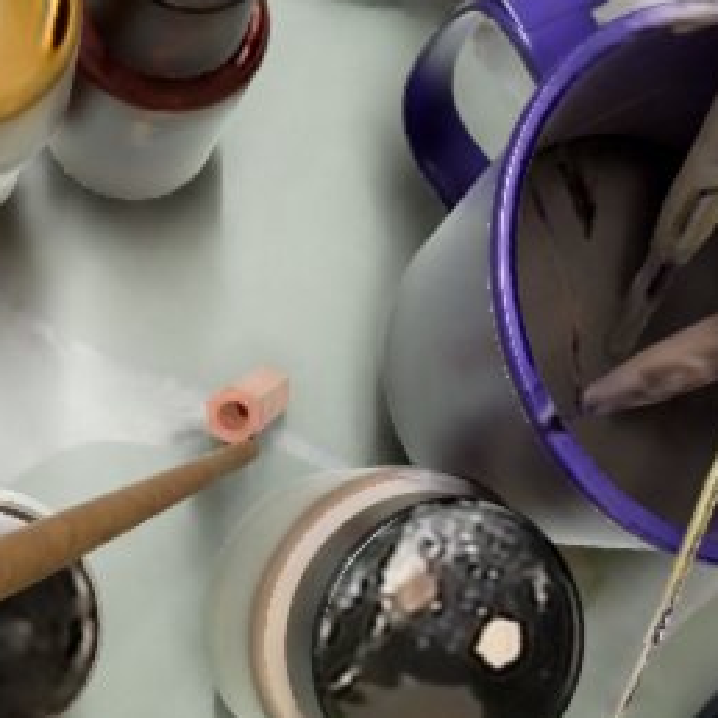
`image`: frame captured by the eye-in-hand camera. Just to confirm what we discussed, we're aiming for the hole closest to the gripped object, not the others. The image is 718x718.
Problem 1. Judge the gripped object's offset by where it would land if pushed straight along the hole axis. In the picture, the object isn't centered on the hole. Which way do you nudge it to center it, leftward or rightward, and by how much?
Leftward, 3.5 mm
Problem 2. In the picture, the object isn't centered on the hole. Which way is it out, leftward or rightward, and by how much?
Rightward, 3.5 mm
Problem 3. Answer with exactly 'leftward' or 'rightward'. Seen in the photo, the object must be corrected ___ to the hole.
leftward
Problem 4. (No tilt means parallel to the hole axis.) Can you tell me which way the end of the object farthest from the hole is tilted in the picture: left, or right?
Left
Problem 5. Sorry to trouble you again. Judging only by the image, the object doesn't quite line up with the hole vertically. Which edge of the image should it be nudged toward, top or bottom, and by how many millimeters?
Top, 5.3 mm
